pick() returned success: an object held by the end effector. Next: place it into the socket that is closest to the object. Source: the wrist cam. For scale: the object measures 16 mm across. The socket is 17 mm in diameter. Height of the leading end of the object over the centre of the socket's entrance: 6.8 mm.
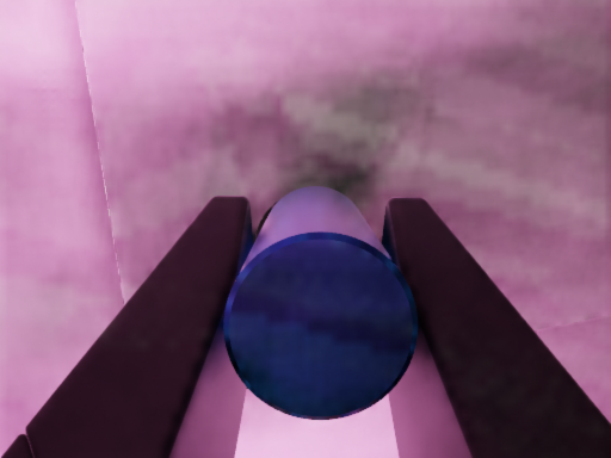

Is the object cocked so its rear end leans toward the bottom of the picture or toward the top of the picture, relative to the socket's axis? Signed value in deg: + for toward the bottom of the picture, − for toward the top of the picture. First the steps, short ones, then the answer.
Leading end at (314, 236)
30 mm back along its center line: (317, 278)
If it were straight, that would be at (387, 293)
The difference has a component of 17.9 px toward the top of the picture
At about 8.53 px/mm, that's 17.9 / 8.53 = 2.1 mm
Its rear end leans asin(2.1 / 30) = 4° that way, so its leading end points toward the bottom of the picture
Final answer: -4
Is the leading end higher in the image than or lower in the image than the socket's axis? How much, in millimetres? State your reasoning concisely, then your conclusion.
Leading end at (314, 236), socket at (306, 242)
Gap along the axis ≈ 6.8 mm
Pushed straight in, it lands at (303, 228)
Its miss has a component of 14.8 px toward the top of the picture
Scale that way ≈ 5.83 px/mm
Offset = 14.8 / 5.83 = 2.5 mm
Final answer: higher, 2.5 mm
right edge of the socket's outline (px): (354, 239)
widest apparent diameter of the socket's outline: 103 px
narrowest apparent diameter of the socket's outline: 95 px
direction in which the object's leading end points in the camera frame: [0.00, -0.14, 0.99]
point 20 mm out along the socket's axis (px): (343, 274)
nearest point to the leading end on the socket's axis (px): (317, 252)
